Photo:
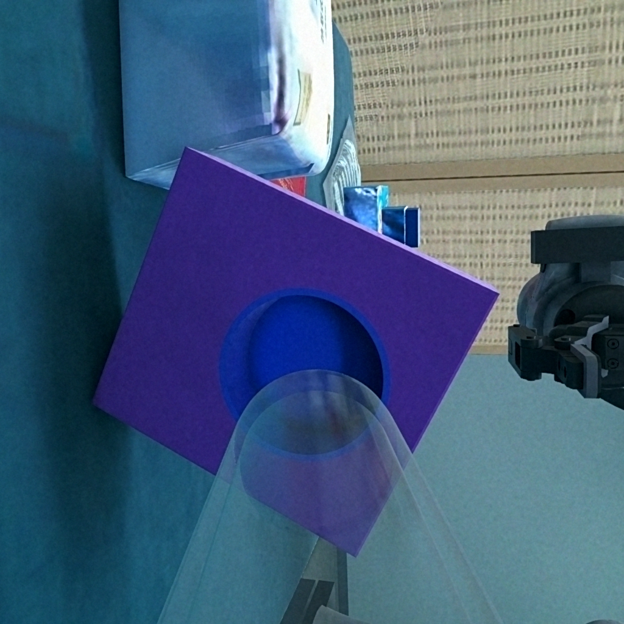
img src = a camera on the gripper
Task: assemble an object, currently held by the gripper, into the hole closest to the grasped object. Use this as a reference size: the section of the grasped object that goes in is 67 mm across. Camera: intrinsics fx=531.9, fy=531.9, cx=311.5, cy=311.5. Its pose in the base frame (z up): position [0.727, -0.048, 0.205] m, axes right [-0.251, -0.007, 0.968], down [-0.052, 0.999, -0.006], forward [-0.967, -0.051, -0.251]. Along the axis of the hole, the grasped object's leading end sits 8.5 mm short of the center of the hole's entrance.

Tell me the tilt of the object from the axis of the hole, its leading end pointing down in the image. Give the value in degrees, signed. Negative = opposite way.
2
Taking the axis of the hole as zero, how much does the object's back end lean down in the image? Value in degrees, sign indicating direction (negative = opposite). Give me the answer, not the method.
-2
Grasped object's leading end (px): [315, 449]
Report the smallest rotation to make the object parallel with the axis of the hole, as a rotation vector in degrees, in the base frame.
[-3, 15, 1]
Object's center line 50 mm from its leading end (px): [319, 507]
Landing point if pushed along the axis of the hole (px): [320, 441]
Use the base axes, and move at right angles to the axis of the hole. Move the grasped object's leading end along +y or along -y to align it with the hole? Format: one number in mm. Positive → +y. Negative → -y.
-27.3
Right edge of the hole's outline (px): [383, 381]
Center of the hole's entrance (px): [301, 376]
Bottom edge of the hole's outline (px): [301, 454]
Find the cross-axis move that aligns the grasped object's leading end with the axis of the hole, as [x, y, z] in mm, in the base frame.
[5.2, -27.3, -7.2]
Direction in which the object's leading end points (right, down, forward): [-0.01, -0.11, 0.99]
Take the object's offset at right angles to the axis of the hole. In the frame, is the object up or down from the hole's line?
It's down from the line in the frame.
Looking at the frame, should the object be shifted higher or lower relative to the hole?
Higher
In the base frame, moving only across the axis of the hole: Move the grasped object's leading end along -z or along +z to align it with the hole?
-z
